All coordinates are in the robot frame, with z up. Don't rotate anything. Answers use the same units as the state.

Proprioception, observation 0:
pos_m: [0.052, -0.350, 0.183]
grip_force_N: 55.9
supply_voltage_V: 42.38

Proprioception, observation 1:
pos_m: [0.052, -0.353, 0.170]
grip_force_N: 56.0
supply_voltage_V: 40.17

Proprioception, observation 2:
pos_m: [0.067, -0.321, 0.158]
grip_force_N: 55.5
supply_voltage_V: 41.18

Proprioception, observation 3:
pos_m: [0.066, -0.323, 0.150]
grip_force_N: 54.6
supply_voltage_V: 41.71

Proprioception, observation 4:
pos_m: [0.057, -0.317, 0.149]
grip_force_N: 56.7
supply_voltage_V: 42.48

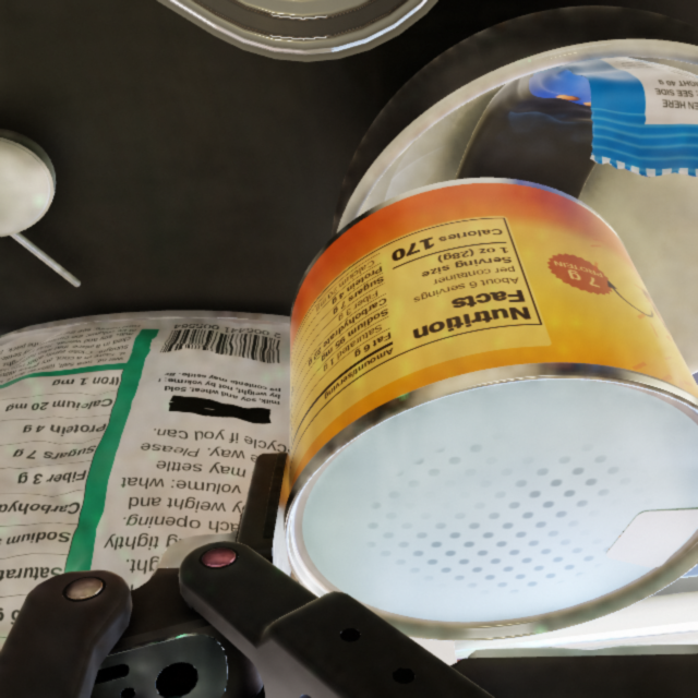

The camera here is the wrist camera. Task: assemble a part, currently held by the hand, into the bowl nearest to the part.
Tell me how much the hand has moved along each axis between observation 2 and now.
[-0.010, 0.004, -0.009]
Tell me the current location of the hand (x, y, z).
[0.057, -0.317, 0.149]
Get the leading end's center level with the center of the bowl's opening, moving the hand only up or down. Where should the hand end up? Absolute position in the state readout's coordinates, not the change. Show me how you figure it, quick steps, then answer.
Now at [0.057, -0.317, 0.149]
Move by [0.000, 0.000, -0.007]
x: 0.057 + 0.000 = 0.057
y: -0.317 + 0.000 = -0.317
z: 0.149 - 0.007 = 0.142
=> [0.057, -0.317, 0.142]
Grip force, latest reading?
56.7 N
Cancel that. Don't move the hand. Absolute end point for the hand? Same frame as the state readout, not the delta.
[0.057, -0.317, 0.149]
